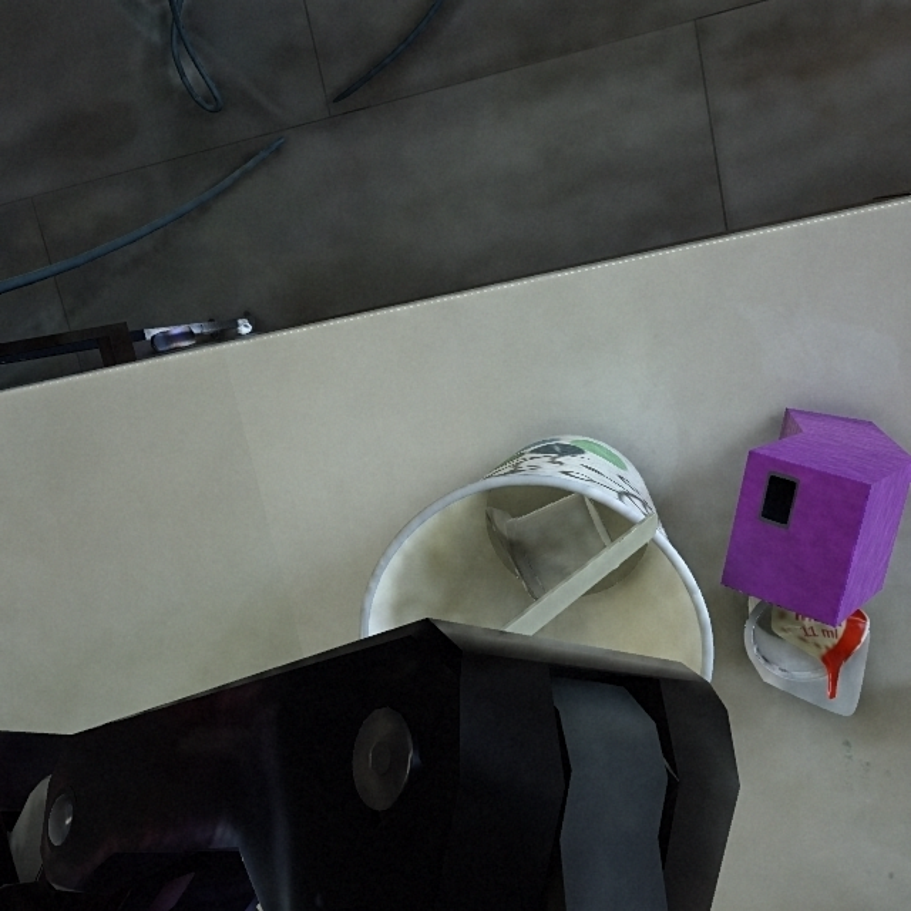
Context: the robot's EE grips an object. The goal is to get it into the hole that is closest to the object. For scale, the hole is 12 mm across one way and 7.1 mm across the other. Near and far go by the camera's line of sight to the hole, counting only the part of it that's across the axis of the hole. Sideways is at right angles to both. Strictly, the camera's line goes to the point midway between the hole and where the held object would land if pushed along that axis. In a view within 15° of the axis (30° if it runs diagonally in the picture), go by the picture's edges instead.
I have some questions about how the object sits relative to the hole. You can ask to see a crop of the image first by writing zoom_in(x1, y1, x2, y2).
zoom_in(520, 310, 850, 640)
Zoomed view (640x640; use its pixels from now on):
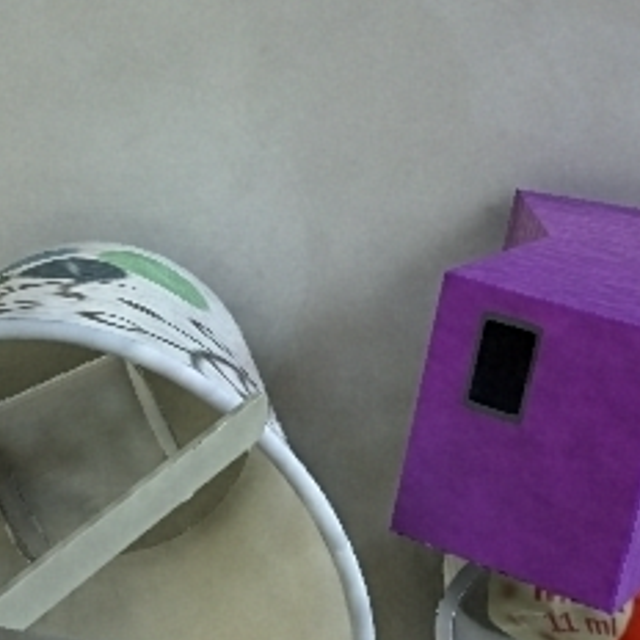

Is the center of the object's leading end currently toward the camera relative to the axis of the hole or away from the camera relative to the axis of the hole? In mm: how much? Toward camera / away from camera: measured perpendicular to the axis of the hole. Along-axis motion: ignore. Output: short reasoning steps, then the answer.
Leading end at [263, 410], hole at [501, 367]
Gap along the axis ≈ 48.9 mm
Pushed straight in, it lands at [435, 341]
Its miss has a component of 48.3 px away from the camera
Scale that way ≈ 6.86 px/mm
Offset = 48.3 / 6.86 = 7.0 mm
So: away, 7.0 mm

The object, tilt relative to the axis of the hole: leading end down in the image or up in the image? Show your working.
Leading end at [263, 410]
50 mm back along its center line: [23, 600]
If it were straight, that would be at [12, 512]
The difference has a component of 85.1 px down in the image
At about 10.37 px/mm, that's 85.1 / 10.37 = 8.2 mm
Its back end leans asin(8.2 / 50) = 9° that way, so its leading end points up in the image
So: up

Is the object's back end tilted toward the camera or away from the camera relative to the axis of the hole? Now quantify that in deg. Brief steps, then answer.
Leading end at [263, 410]
50 mm back along its center line: [23, 600]
If it were straight, that would be at [12, 512]
The difference has a component of 30.6 px away from the camera
At about 7.78 px/mm, that's 30.6 / 7.78 = 3.9 mm
Its back end leans asin(3.9 / 50) = 4° that way, so its leading end points toward the camera
So: away, 4°
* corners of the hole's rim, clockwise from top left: [485, 318], [537, 333], [518, 416], [467, 400]
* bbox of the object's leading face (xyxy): [257, 387, 269, 433]
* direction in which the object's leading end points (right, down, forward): [0.63, -0.32, 0.71]
